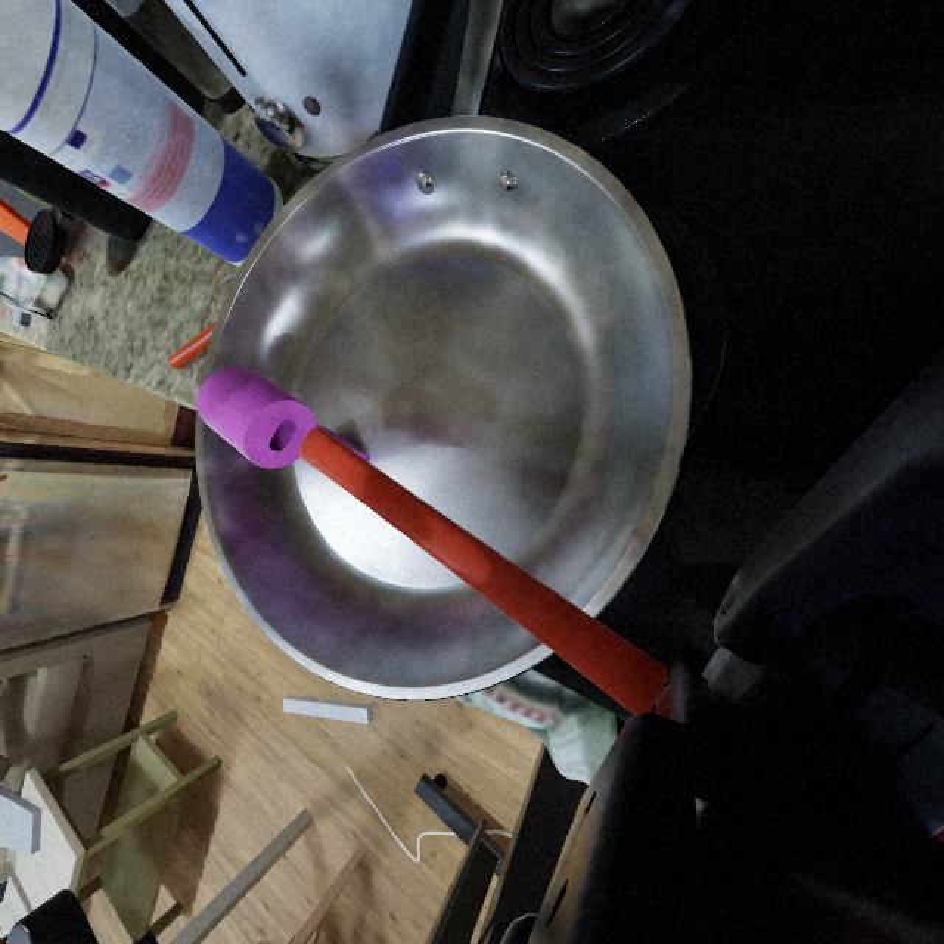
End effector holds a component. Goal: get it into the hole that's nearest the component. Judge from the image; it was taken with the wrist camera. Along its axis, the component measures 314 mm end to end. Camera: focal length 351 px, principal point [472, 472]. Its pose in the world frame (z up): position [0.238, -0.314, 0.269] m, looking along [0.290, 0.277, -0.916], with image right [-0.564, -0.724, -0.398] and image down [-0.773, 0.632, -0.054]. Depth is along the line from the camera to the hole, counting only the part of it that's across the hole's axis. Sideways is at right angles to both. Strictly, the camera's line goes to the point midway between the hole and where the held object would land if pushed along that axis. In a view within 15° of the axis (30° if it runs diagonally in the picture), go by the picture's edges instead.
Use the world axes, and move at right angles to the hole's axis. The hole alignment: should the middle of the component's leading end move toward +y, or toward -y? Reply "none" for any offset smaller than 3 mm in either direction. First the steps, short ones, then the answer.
Move toward the bottom of the picture ≈ 5.2 mm, along [-0.35, 0.86, 0.38]
Move further from the camera ≈ 6.4 mm, along [-0.14, 0.35, -0.92]
y: 5.2 × 0.86 + 6.4 × 0.35 = 6.7 mm
Answer: +y
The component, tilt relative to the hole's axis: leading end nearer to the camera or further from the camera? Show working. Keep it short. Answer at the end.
If it were straight, the component would be seen about 45° from end-on
It's seen about 35° from end-on
Its rear end leans 45 - 35 = 10° nearer to the camera, so its leading end points further from the camera
Answer: further
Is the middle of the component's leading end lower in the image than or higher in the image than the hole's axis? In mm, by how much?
5.2 mm higher
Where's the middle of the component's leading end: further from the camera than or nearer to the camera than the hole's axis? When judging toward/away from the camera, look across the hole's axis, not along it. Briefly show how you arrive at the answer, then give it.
Leading end at [307, 440], hole at [283, 435]
Gap along the axis ≈ 21.2 mm
Pushed straight in, it lands at [281, 421]
Its miss has a component of 10.6 px nearer to the camera
Scale that way ≈ 1.65 px/mm
Offset = 10.6 / 1.65 = 6.4 mm
Answer: nearer
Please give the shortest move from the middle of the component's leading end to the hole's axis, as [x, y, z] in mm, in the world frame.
[-2.7, 6.7, -3.9]
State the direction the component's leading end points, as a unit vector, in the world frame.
[0.89, 0.43, -0.16]
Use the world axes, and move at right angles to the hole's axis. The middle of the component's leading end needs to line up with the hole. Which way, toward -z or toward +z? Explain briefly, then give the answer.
Move toward the bottom of the picture ≈ 5.2 mm, along [-0.35, 0.86, 0.38]
Move further from the camera ≈ 6.4 mm, along [-0.14, 0.35, -0.92]
z: 5.2 × 0.38 + 6.4 × -0.92 = -3.9 mm
Answer: -z
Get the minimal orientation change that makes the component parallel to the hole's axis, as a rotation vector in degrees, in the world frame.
[3, -9, -3]
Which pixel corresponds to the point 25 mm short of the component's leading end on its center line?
[336, 460]
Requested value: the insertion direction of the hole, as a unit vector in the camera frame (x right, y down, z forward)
[-0.79, -0.48, 0.37]
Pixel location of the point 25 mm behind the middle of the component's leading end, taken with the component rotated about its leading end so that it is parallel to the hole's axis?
[342, 464]
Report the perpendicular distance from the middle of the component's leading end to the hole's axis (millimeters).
8.2
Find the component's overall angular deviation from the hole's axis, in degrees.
10
